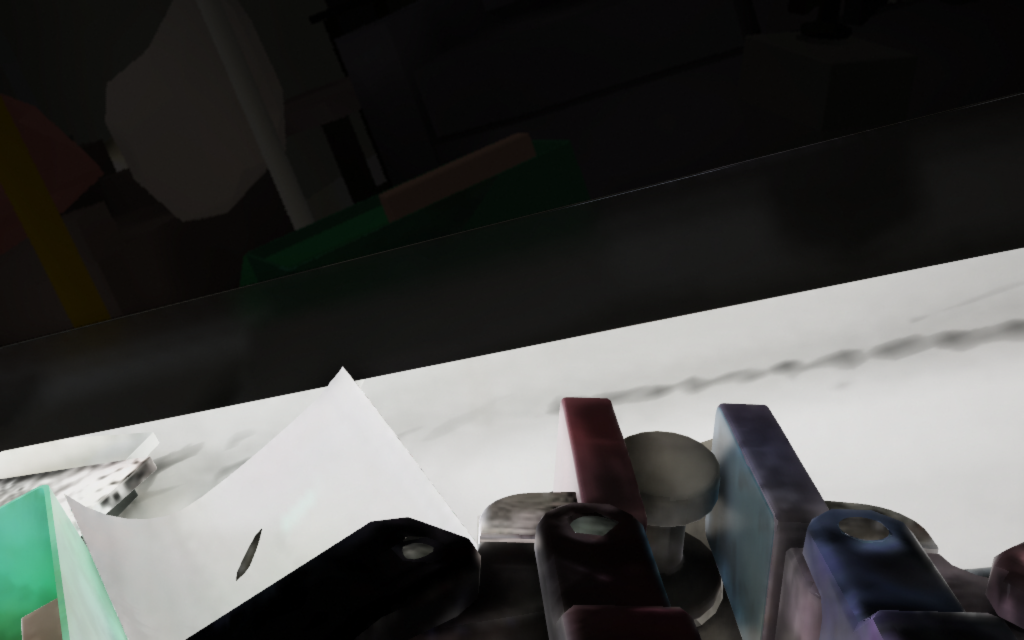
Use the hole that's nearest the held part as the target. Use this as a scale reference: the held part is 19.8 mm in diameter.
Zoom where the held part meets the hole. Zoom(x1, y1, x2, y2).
zoom(470, 360, 750, 640)
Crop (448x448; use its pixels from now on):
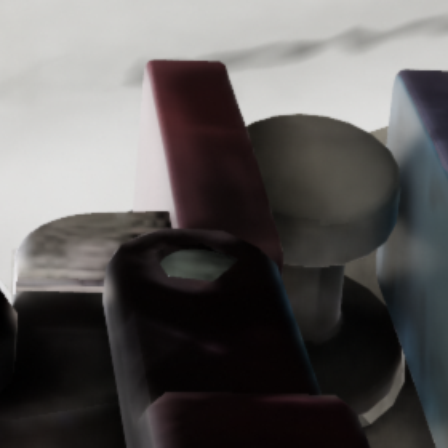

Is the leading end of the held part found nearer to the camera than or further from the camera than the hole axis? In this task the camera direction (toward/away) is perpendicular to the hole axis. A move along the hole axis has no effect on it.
Nearer

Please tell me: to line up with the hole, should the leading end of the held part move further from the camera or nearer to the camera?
Further

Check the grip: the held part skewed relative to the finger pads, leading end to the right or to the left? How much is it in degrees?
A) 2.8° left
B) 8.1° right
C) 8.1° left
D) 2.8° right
D
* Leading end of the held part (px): (291, 354)
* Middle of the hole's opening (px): (289, 354)
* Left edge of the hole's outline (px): (173, 340)
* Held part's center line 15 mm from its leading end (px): (303, 227)
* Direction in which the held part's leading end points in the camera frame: [-0.01, 0.86, 0.50]
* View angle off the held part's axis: 47.7°
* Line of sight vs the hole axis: 47.0°
